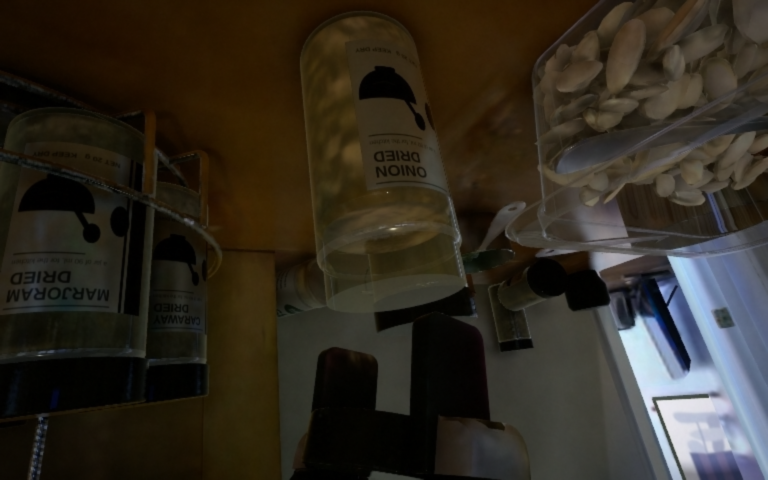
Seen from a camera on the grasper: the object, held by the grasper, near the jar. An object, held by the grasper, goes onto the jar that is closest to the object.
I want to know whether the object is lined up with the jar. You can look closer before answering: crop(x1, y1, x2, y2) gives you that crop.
crop(250, 200, 530, 480)
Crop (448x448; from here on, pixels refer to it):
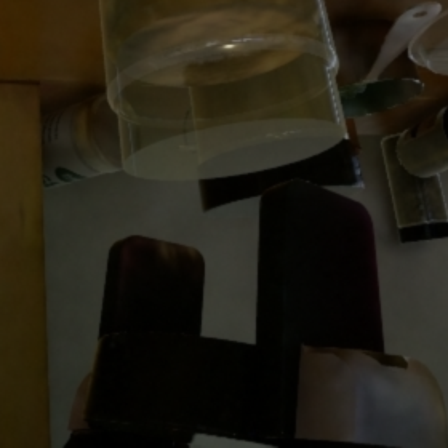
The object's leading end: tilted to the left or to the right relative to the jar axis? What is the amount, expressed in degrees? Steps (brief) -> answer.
Leading end at [220, 361]
10 mm back along its center line: [213, 425]
If it were straight, that would be at [229, 424]
The difference has a component of 15.6 px to the left
At about 5.82 px/mm, that's 15.6 / 5.82 = 2.7 mm
Its rear end leans asin(2.7 / 10) = 16° that way, so its leading end points to the right
=> right, 16 degrees
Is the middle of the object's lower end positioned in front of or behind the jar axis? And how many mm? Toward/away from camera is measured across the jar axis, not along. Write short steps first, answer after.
Leading end at [220, 361], jar at [234, 154]
Gap along the axis ≈ 33.5 mm
Pushed straight on, it lands at [196, 176]
Its miss has a component of 16.3 px away from the viewer
Scale that way ≈ 1.08 px/mm
Offset = 16.3 / 1.08 = 15.1 mm
=> behind, 15.1 mm
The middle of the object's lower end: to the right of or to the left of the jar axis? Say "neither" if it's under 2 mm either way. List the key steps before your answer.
Leading end at [220, 361], jar at [234, 154]
Gap along the axis ≈ 33.5 mm
Pushed straight on, it lands at [196, 176]
Its miss has a component of 41.0 px to the left
Scale that way ≈ 5.35 px/mm
Offset = 41.0 / 5.35 = 7.7 mm
=> left
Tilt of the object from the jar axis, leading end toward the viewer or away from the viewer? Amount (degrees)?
away, 14 degrees
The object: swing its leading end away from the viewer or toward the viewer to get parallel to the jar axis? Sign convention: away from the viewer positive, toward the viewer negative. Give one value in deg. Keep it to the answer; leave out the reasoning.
-14
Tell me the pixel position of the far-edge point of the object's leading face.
[219, 378]
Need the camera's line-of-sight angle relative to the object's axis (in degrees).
82 degrees
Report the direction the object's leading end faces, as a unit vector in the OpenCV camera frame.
[0.14, -0.82, 0.55]
